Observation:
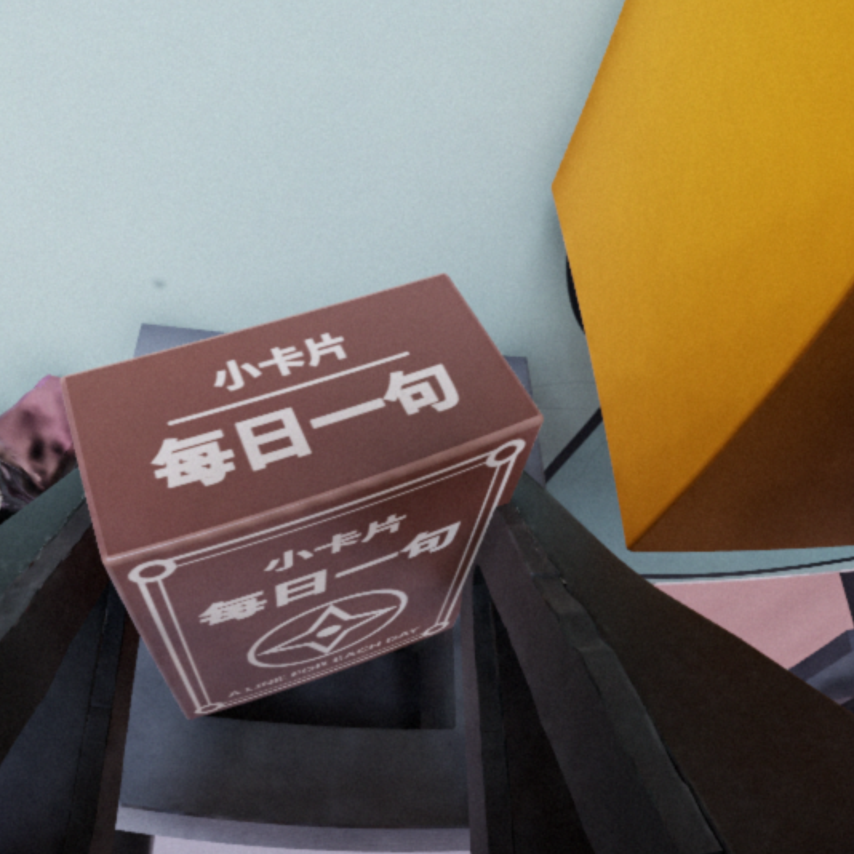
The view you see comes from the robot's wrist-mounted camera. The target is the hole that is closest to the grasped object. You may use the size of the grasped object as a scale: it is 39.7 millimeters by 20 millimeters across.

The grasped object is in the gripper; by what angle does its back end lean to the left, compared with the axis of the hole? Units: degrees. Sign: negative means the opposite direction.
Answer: 4
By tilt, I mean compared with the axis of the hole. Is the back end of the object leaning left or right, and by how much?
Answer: Left, 4°
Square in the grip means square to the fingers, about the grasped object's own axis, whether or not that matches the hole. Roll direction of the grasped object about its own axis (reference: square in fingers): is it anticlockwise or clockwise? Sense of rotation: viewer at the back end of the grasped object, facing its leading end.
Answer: anticlockwise
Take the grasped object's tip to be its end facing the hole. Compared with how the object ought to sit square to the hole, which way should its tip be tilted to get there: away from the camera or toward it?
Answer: Toward it
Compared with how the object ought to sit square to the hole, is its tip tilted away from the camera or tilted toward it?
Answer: Away from the camera
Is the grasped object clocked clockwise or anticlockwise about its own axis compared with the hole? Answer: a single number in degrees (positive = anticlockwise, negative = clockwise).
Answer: 24
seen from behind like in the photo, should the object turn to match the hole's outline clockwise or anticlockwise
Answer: clockwise
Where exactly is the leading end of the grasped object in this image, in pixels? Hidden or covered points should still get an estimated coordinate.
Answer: (299, 616)
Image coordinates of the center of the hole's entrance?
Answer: (323, 658)
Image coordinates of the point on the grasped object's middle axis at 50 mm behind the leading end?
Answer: (297, 431)
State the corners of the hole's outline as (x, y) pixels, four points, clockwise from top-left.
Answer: (198, 582), (451, 600), (456, 729), (182, 713)
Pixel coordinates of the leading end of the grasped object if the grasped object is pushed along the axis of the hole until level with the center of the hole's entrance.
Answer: (291, 656)
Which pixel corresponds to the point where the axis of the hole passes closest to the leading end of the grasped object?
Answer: (336, 618)
